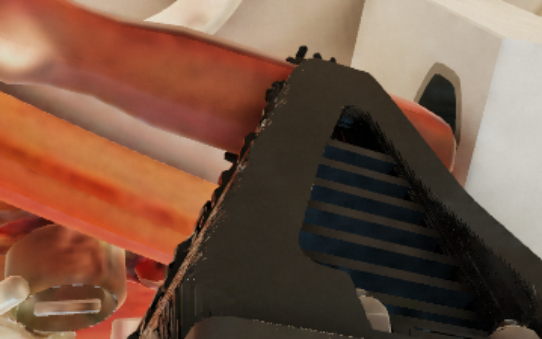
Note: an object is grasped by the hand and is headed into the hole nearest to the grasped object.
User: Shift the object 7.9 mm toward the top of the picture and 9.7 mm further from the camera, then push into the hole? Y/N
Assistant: No. Swing the object's rear end 10° toward the bottom of the picture, pivoting on its leading end. Then make that move, and push it straight in.
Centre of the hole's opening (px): (434,122)
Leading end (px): (445,162)
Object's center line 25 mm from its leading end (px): (331,126)
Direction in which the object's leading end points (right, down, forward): [0.87, 0.31, 0.39]
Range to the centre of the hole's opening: 17.6 cm
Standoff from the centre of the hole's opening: 1.3 mm
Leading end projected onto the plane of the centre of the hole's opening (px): (450,162)
